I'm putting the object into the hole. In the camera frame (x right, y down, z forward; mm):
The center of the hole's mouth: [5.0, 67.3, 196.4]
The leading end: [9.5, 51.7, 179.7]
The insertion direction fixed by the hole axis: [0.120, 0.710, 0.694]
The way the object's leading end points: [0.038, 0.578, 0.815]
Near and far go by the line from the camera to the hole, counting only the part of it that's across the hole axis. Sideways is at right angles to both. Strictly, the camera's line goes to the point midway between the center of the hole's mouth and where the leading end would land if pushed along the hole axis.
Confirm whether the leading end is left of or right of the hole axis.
right

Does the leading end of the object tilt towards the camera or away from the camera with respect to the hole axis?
away

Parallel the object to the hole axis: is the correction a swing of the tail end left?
yes

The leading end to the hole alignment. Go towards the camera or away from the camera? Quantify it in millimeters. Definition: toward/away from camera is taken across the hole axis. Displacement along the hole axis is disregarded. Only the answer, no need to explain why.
2.0 mm away
